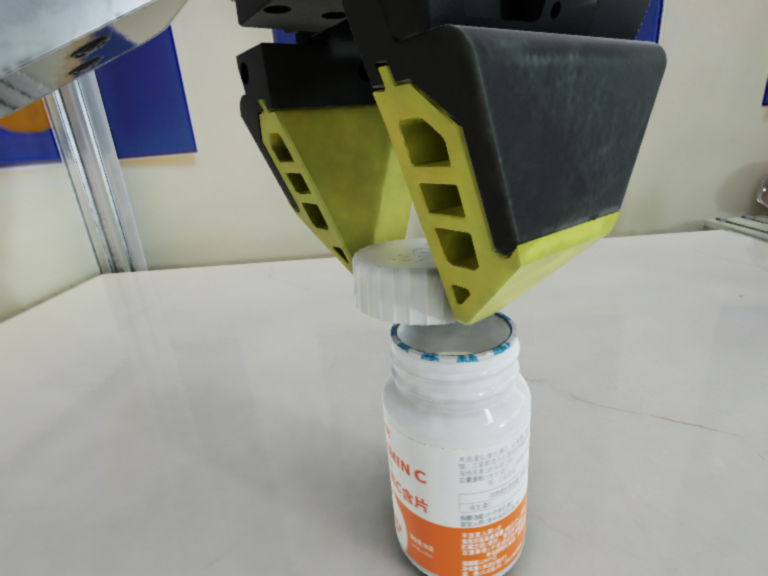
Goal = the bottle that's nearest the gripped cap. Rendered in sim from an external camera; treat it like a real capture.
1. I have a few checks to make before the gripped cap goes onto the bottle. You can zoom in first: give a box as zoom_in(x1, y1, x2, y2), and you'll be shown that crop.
zoom_in(280, 150, 560, 430)
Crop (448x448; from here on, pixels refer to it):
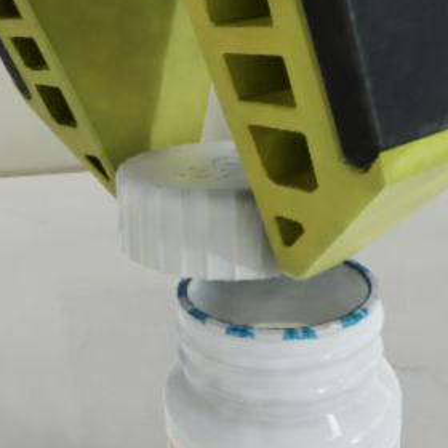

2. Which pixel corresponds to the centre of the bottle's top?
(275, 283)

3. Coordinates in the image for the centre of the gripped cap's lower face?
(228, 239)

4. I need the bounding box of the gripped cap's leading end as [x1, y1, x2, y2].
[119, 207, 340, 281]

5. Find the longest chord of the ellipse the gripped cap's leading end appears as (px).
221

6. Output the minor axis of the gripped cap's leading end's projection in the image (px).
74

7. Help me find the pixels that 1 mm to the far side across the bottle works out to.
2.5

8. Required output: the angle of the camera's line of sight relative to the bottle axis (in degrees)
64.2

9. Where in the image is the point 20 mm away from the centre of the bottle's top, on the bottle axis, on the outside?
(272, 175)

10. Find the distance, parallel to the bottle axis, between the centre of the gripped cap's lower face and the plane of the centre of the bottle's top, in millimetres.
4 mm

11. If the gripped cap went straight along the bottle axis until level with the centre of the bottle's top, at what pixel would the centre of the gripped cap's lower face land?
(229, 258)

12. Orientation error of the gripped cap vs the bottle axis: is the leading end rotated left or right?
left

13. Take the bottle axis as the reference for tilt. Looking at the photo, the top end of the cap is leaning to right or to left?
right

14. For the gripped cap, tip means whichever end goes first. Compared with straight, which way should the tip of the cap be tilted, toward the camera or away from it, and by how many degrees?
Away from the camera, 2.6°

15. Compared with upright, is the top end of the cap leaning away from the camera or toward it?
away

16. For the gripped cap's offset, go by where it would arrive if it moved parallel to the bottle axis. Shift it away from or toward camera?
Toward

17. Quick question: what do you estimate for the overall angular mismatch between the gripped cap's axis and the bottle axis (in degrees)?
3.4
